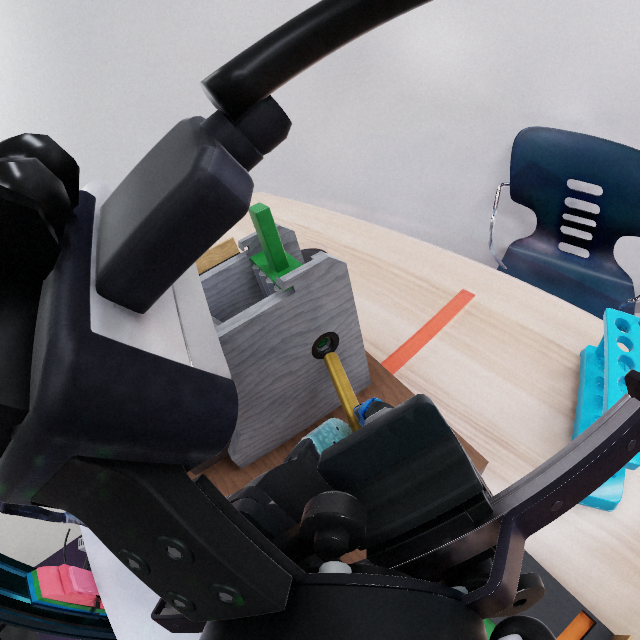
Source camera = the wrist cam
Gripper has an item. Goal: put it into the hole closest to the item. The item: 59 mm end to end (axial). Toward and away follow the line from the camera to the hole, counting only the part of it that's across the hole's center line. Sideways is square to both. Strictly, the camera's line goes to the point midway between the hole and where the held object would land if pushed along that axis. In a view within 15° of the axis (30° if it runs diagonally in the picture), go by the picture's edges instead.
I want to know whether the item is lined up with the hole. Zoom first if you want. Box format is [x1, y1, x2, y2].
[290, 310, 390, 410]
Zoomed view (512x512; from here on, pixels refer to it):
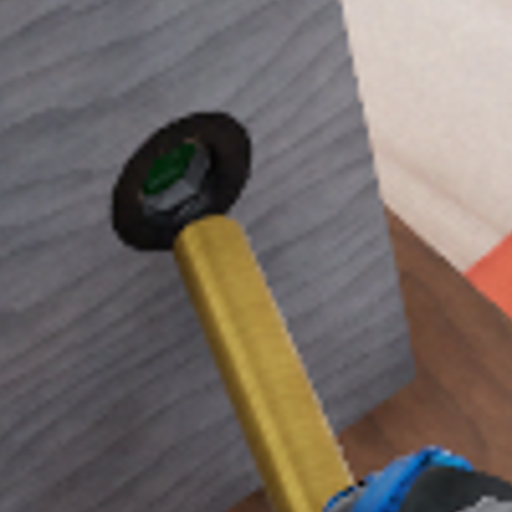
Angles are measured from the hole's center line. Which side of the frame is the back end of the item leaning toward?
Left
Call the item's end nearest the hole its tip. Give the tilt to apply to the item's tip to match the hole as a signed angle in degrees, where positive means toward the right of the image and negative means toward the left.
-15°
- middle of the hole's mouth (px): (182, 182)
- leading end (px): (206, 240)
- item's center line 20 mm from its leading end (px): (265, 380)
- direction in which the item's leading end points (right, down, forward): [-0.27, -0.62, 0.74]
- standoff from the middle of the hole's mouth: 5.6 mm
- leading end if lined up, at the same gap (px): (210, 211)
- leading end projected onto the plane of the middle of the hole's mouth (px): (179, 210)
